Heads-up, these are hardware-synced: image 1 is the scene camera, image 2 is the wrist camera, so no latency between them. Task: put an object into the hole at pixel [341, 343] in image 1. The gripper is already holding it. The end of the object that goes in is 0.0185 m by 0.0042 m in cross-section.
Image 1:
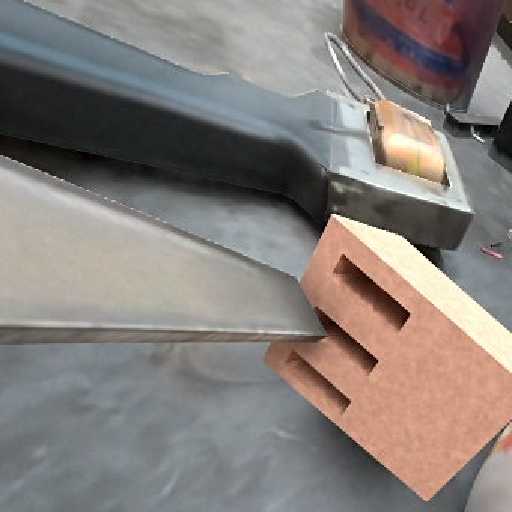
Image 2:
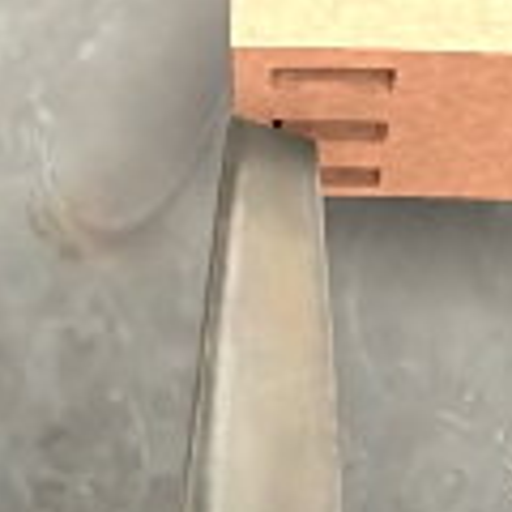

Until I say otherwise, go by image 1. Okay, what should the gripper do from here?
Swing the object's back end 10.0° toward the bottom of the picture and 11.8° to the far side, pivoting on its leading end. Twist it 21.4° counterclockwise, as seen from its back end. Shift the object 9.5 mm toward the bottom of the picture and 5.3 mm to the near side. Then push it straight in.
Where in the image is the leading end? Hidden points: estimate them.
[305, 309]
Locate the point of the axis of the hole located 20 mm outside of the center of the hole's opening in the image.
[271, 361]
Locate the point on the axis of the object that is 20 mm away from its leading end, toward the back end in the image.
[231, 294]
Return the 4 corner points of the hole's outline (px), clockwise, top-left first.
[315, 304], [379, 360], [366, 379], [304, 325]
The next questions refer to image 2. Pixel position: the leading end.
[271, 135]
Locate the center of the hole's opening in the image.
[329, 131]
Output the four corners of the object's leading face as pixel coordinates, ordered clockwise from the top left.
[232, 114], [318, 141], [310, 155], [225, 129]
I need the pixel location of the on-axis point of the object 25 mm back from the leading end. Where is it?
[269, 230]
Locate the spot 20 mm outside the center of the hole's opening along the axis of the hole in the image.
[331, 224]
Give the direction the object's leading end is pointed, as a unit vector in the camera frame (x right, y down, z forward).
[0.06, -0.78, 0.62]
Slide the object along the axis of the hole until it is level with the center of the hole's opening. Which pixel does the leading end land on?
[271, 124]
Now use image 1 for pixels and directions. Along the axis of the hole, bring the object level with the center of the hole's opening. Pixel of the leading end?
[313, 308]
